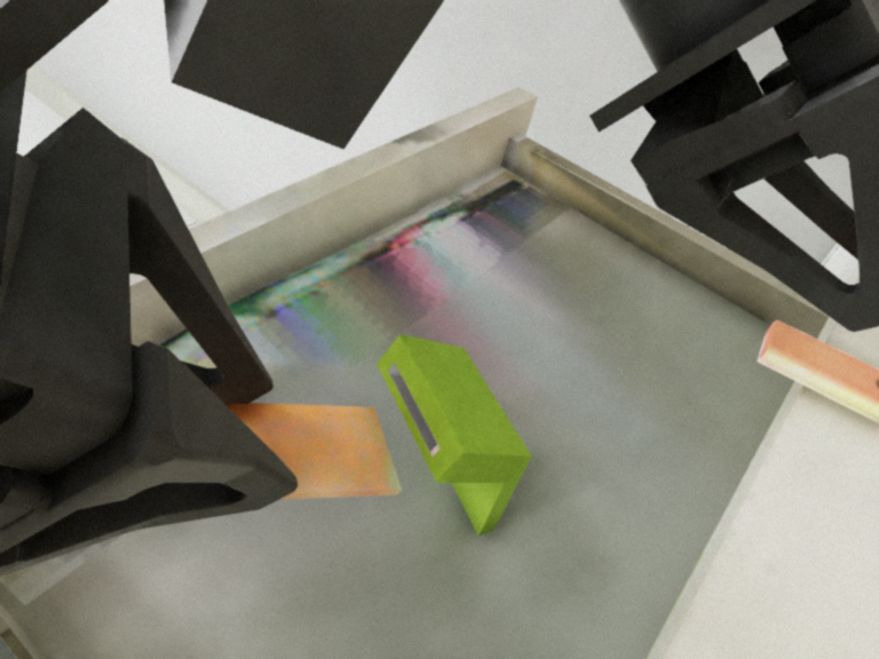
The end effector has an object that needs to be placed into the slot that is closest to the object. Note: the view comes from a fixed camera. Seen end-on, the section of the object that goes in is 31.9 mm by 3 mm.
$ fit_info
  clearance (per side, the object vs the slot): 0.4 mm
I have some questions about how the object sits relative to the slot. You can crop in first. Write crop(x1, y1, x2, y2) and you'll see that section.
crop(220, 320, 480, 580)
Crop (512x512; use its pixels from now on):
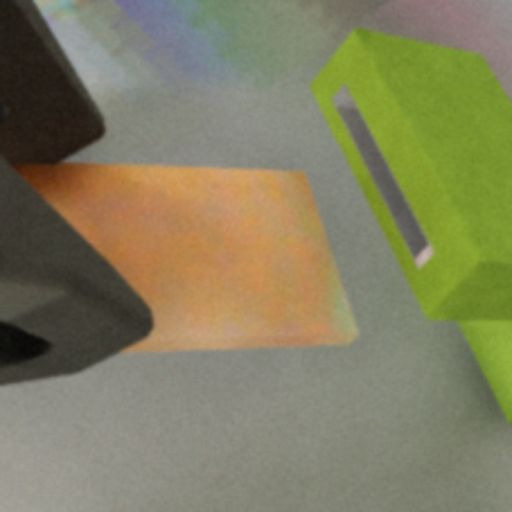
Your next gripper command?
Tilt the object's rear end 2° toward the top of the picture and 10° nearer to the camera, pivoting on its leading end. Roll it 3° anticlockwise, as seen from its rear end. Move the object 13.9 mm toward the top of the picture and 7.4 mm nearer to the camera. Then slide it straight in.
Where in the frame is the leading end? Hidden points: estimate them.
(327, 254)
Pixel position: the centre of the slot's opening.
(380, 171)
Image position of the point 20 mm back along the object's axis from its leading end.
(216, 253)
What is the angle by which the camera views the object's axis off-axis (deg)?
59
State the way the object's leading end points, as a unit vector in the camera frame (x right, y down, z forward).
[0.81, 0.11, 0.57]
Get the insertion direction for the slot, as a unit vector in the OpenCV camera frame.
[0.70, 0.16, 0.70]
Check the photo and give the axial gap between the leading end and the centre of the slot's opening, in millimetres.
3.3
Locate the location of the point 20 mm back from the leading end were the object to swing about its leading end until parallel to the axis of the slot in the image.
(228, 249)
